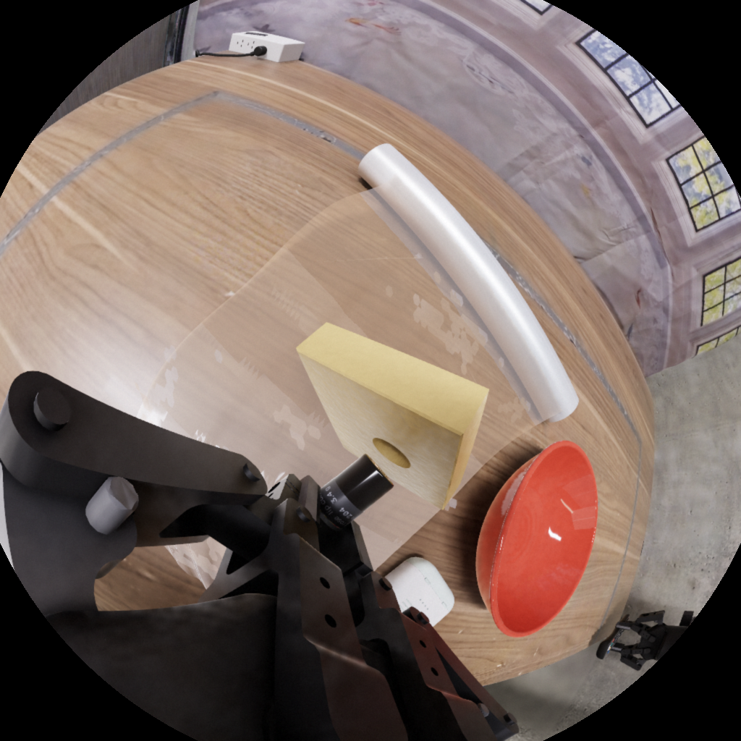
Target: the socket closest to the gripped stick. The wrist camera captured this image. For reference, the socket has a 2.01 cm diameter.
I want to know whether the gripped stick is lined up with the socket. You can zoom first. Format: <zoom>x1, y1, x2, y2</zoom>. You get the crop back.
<zoom>310, 410, 480, 580</zoom>
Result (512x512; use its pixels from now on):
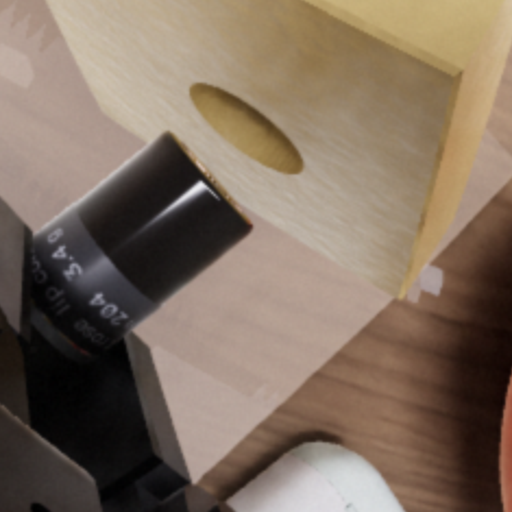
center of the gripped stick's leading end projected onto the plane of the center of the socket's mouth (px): [255, 123]
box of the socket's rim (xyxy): [189, 82, 303, 174]
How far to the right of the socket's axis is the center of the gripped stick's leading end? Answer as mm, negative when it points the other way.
+0.6
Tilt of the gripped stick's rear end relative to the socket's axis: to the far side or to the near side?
far side
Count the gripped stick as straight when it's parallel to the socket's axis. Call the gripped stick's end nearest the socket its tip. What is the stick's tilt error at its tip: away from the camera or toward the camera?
The tip is off by 16° toward the camera.
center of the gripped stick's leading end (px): [213, 177]
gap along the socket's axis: 9.6 mm
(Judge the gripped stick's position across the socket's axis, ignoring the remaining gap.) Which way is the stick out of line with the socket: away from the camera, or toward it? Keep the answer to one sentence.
It is out of line toward the camera.
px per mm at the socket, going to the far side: 2.1
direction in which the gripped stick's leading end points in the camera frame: [0.76, -0.63, 0.17]
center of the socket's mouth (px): [245, 130]
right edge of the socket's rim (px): [301, 172]
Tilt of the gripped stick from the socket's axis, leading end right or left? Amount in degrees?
11° right
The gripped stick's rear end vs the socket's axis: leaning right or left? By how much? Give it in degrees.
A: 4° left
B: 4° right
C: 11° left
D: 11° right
C
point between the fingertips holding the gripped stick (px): [17, 331]
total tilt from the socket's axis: 19°
